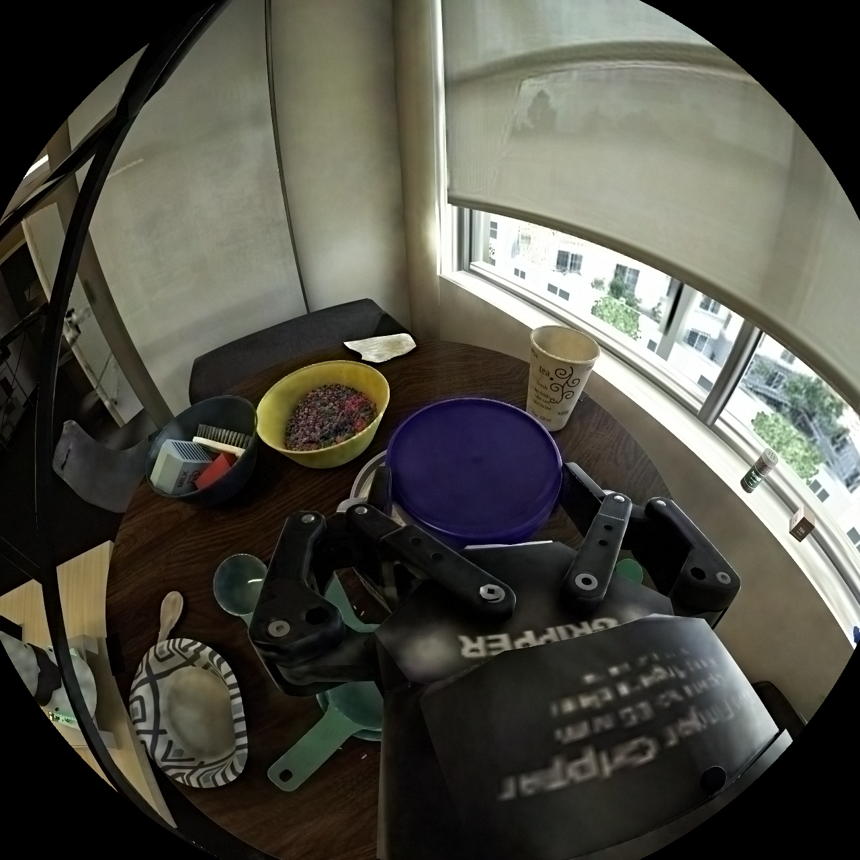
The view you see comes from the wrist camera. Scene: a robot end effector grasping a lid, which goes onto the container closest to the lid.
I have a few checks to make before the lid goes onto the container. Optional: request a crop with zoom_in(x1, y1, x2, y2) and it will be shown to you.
zoom_in(240, 270, 680, 710)
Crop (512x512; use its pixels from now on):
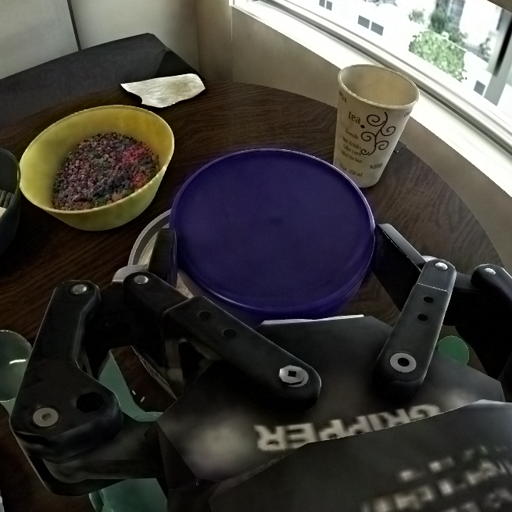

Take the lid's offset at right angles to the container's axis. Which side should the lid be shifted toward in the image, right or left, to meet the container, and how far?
Left, 28 mm

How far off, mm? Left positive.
-28 mm

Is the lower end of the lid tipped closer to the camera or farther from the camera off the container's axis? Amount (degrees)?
1° farther

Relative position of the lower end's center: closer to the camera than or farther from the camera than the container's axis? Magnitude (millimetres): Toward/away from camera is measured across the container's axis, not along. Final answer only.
6 mm farther
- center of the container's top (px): (213, 262)
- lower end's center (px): (272, 237)
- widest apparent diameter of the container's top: 176 px
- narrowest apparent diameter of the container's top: 148 px
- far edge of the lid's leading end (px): (270, 167)
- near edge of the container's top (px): (205, 346)
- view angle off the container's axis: 33°
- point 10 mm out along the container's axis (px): (213, 251)
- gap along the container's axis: 15 mm
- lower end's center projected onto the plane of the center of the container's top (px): (270, 255)
